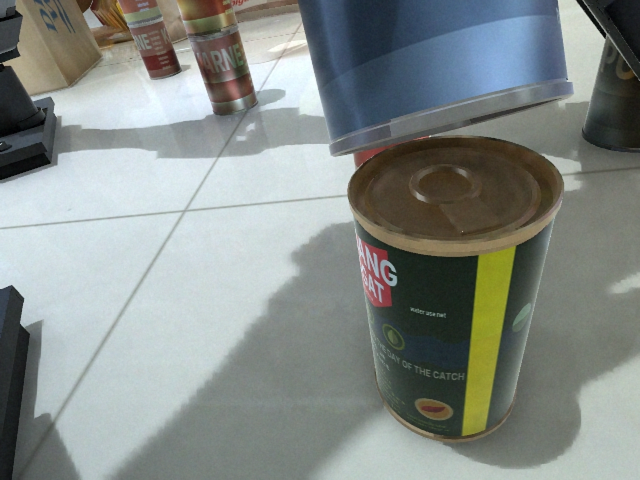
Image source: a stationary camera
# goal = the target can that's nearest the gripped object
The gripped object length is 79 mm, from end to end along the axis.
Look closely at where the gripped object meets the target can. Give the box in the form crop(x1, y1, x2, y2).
crop(180, 0, 570, 390)
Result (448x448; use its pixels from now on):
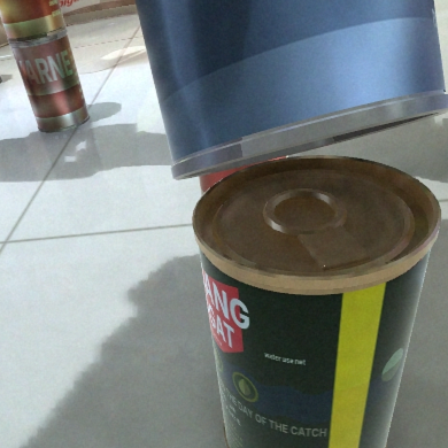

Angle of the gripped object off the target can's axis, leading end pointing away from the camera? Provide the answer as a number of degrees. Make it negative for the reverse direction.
-26

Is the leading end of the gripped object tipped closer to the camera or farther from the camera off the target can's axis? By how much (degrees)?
Closer, 26°

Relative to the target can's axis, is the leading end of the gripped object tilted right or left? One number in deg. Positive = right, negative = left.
+11

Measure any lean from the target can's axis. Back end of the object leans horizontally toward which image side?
Left

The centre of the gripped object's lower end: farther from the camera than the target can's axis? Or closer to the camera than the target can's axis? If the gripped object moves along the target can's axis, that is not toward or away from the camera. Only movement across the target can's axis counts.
Closer

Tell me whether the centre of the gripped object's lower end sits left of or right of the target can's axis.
Left

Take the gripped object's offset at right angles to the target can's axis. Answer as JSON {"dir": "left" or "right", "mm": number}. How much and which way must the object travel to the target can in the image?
{"dir": "right", "mm": 2}
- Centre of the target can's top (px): (307, 205)
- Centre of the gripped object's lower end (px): (300, 149)
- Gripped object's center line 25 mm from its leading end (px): (276, 22)
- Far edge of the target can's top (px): (308, 154)
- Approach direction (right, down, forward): [0.17, 0.78, 0.61]
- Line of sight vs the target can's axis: 59°
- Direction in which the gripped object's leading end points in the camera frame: [0.23, 0.96, 0.16]
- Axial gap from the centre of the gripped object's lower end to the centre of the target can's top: 14 mm
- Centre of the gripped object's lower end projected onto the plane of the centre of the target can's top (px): (299, 208)
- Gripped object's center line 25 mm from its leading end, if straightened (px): (302, 13)
